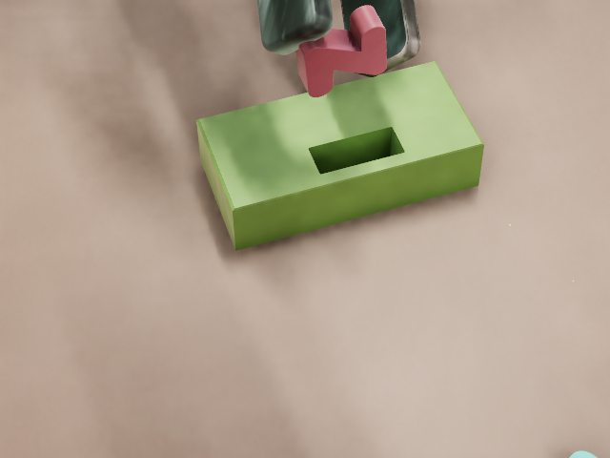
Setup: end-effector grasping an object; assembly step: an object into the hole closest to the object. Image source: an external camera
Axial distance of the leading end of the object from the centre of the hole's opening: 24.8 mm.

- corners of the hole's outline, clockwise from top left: (307, 148), (391, 126), (405, 152), (320, 174)
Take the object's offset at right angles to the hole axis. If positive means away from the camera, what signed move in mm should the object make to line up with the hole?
-5.5 mm
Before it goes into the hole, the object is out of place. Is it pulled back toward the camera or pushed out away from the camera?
Pushed out
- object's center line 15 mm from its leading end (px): (341, 43)
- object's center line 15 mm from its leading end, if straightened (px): (343, 37)
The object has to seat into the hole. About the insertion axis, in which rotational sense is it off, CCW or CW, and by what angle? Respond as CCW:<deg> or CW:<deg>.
CCW:3
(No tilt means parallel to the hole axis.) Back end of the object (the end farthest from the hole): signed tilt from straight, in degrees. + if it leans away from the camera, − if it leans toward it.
-9°
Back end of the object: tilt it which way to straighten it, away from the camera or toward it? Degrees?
Away from the camera, 9°
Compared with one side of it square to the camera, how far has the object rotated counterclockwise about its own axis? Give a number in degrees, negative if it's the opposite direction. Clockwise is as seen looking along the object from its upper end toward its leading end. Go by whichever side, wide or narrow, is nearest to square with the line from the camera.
19
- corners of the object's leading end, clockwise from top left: (301, 78), (373, 52), (385, 74), (311, 100)
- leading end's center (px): (343, 76)
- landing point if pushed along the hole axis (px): (342, 136)
